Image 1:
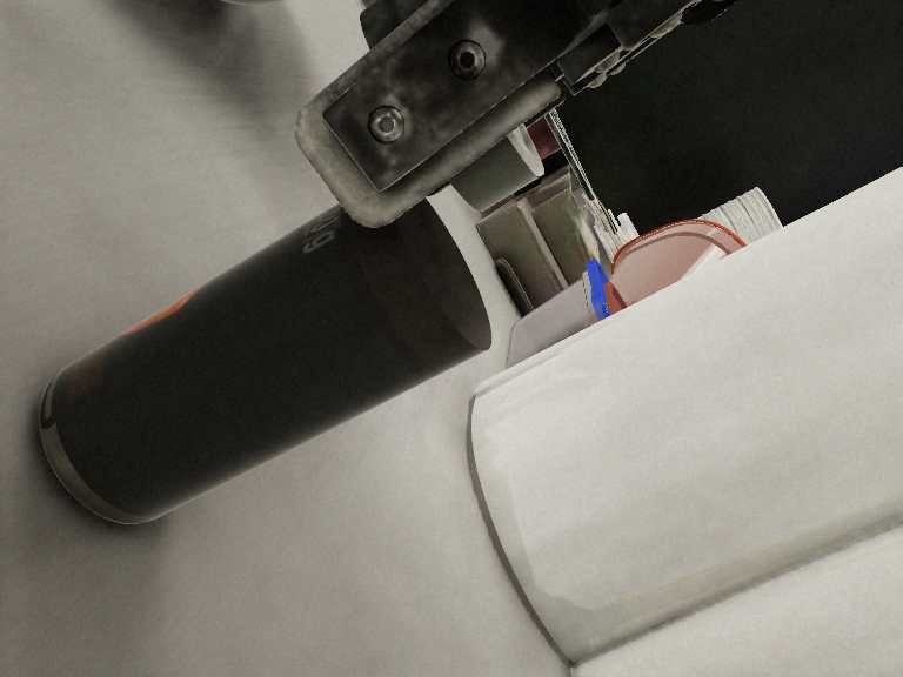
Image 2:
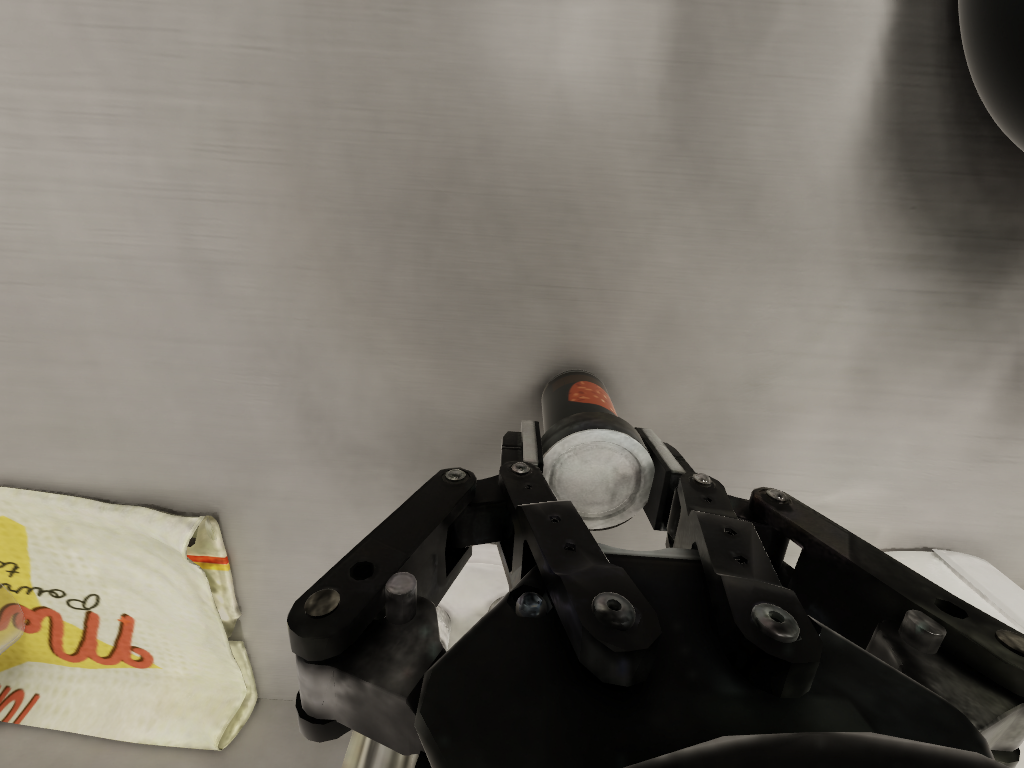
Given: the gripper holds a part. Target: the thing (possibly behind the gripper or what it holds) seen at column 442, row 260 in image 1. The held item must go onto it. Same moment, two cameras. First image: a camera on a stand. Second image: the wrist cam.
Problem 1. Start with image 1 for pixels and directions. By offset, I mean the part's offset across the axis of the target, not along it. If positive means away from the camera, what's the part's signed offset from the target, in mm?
-8.6 mm

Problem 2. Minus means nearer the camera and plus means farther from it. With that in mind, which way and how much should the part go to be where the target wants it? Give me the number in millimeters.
+8.6 mm

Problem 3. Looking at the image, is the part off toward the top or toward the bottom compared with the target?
It's off toward the top of the image.
